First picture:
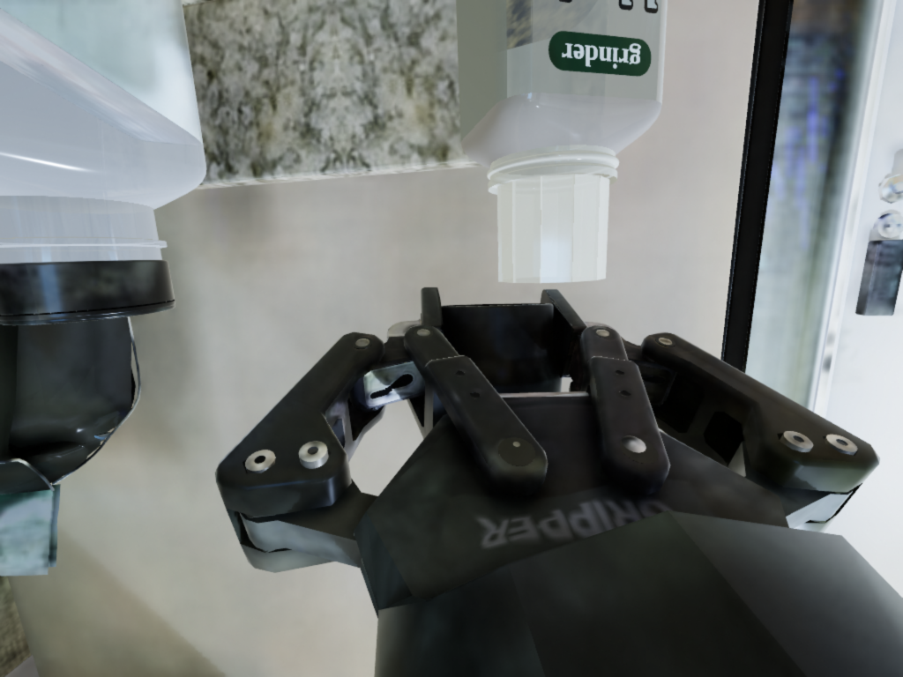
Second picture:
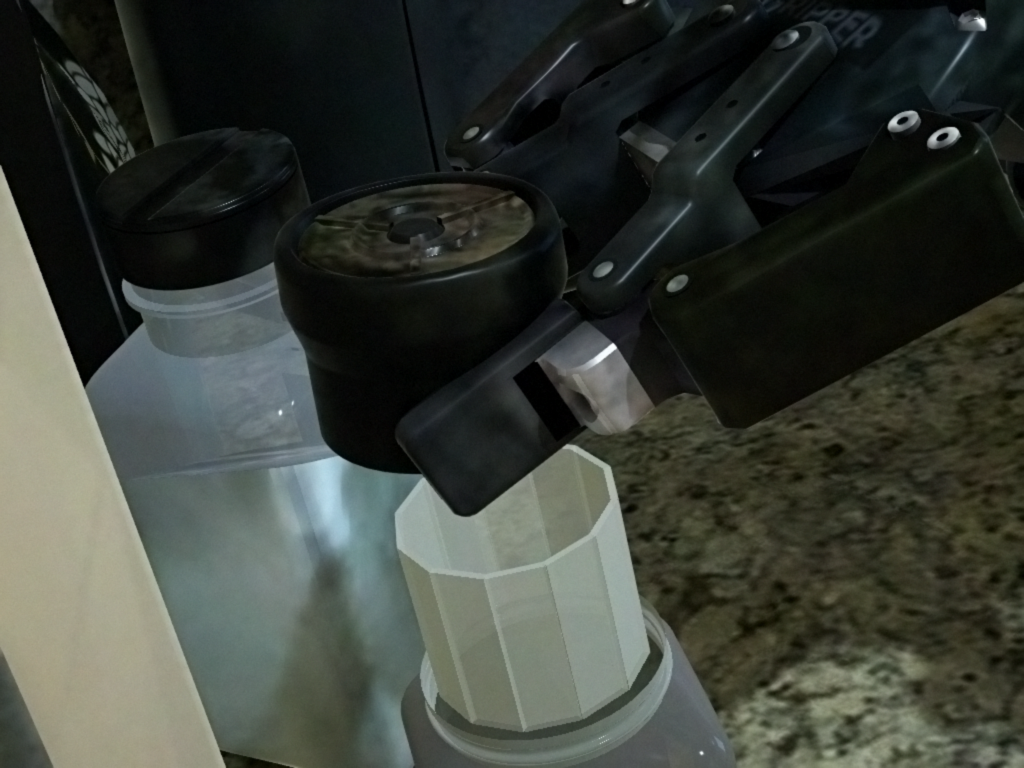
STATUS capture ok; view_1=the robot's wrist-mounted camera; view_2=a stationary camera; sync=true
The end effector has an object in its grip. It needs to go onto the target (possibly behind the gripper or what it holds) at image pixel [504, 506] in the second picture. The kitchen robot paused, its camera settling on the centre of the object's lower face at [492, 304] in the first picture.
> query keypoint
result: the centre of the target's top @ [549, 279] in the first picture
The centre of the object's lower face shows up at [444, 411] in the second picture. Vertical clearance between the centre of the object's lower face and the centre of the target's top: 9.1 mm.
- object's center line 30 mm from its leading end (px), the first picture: [494, 377]
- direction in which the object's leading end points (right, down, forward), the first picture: [-0.03, -0.99, -0.10]
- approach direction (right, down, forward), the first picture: [-0.03, -0.98, -0.20]
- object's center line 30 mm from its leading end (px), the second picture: [422, 266]
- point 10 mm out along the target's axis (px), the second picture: [493, 460]
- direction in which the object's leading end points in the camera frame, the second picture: [0.11, 0.88, 0.47]
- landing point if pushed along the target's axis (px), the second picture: [454, 451]
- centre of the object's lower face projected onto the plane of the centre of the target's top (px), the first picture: [492, 281]
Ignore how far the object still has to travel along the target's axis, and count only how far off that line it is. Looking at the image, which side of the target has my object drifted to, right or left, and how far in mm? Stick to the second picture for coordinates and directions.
Left, 6.4 mm
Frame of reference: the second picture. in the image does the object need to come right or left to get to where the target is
right
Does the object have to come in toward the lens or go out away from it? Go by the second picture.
in
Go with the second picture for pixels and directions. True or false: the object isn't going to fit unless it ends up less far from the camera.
True
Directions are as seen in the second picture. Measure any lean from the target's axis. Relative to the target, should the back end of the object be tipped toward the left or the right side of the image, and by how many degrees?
Toward the left side, 5 degrees
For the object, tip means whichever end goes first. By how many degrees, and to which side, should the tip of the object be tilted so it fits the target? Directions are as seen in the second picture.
5° to the right
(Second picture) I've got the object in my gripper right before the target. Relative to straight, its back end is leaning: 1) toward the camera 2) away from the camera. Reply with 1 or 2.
2
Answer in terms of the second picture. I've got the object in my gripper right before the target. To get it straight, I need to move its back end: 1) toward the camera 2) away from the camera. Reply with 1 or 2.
1
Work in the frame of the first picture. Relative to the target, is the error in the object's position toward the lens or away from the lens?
Toward the lens
